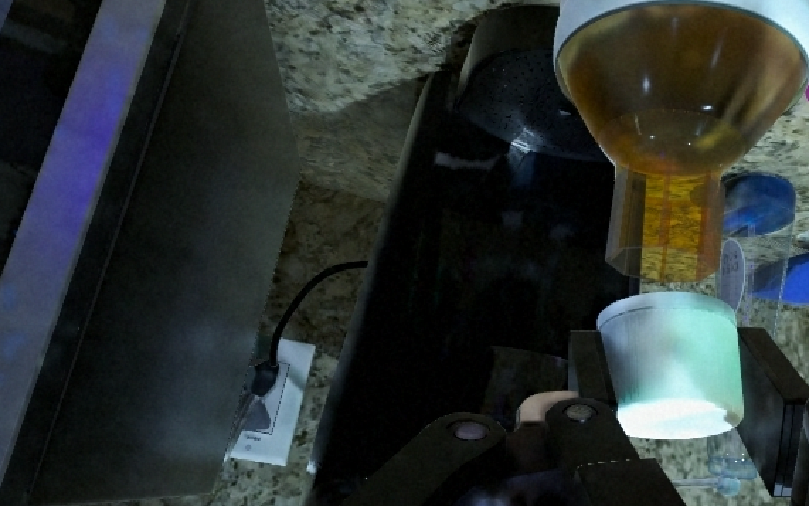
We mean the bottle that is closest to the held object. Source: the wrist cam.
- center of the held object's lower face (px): (665, 320)
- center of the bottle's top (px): (660, 265)
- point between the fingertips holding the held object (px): (660, 366)
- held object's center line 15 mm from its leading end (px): (667, 381)
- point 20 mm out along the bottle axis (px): (652, 346)
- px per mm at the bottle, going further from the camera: 1.4
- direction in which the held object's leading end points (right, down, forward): [0.04, -0.91, 0.42]
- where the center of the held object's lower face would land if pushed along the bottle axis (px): (670, 266)
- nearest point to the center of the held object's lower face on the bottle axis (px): (655, 319)
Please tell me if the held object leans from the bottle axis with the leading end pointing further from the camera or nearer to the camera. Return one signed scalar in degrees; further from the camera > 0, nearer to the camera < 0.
+9
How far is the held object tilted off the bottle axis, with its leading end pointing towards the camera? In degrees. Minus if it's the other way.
-9
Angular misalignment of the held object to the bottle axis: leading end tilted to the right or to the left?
left
